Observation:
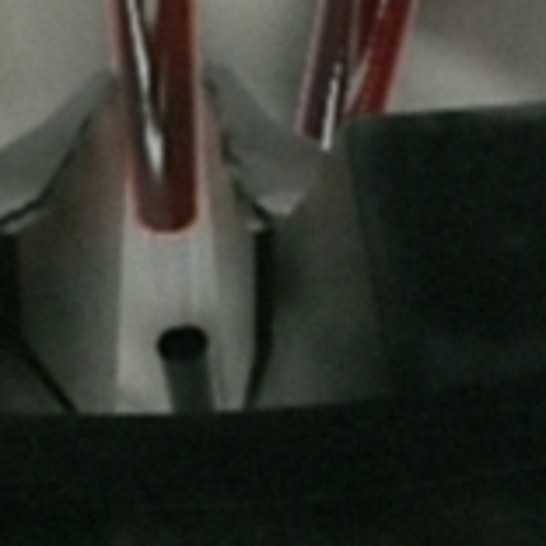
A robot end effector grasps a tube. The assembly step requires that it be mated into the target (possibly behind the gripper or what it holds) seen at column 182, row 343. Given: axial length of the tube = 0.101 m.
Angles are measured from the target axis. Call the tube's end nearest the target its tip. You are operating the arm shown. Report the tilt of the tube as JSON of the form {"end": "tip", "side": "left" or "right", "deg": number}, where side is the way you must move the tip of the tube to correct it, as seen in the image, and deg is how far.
{"end": "tip", "side": "right", "deg": 3}
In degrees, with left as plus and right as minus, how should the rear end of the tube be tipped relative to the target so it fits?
+3°
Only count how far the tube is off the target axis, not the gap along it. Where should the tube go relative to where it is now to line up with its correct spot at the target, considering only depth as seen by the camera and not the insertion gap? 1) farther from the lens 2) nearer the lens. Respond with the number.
1
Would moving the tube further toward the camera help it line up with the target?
No
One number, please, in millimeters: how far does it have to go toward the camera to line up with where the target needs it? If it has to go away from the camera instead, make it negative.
-2.4 mm
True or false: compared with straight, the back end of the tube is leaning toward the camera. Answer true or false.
true
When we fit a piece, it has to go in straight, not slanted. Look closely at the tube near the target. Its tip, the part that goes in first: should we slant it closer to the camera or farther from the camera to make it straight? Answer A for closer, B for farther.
A
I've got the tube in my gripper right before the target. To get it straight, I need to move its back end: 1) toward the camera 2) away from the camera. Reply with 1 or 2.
2
